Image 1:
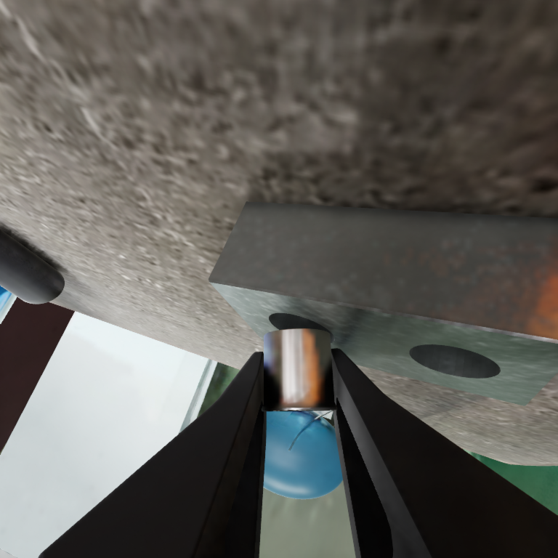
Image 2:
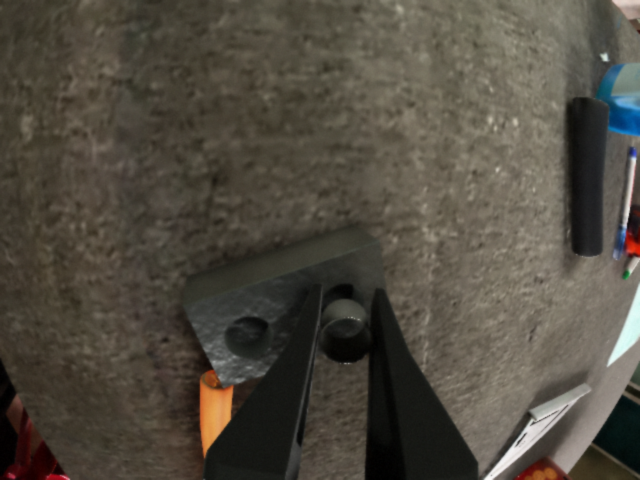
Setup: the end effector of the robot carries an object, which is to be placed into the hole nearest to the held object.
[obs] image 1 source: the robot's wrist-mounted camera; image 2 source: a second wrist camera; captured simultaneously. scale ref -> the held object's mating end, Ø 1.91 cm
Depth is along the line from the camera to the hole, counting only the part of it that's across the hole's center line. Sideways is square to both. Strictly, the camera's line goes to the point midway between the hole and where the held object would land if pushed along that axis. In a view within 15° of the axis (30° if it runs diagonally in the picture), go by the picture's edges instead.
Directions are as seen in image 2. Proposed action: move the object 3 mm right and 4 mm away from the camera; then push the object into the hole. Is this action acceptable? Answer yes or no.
No. That move goes the wrong way. Tilt the object's back end 12° right and 18° away from the camera, pivoting on its leading end. Shift the object 3 mm right and 4 mm towards the camera. Then slide it straight in.
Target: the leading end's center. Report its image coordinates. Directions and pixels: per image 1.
(296,335)
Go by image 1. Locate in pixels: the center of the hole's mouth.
(301,329)
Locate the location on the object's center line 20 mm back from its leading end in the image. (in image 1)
(299,409)
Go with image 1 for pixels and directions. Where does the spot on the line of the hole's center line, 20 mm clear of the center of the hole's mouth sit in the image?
(279,393)
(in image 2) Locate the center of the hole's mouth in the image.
(341,305)
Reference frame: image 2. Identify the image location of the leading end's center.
(344,319)
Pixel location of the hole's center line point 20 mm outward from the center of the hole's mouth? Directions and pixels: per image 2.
(360,329)
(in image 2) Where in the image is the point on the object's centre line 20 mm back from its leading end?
(345,340)
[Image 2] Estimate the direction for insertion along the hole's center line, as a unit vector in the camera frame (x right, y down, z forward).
[-0.30, -0.29, 0.91]
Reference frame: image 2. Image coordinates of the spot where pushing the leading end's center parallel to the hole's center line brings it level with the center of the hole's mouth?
(341,315)
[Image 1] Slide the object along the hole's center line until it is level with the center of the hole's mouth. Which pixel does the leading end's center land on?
(300,323)
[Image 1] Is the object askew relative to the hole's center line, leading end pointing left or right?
left
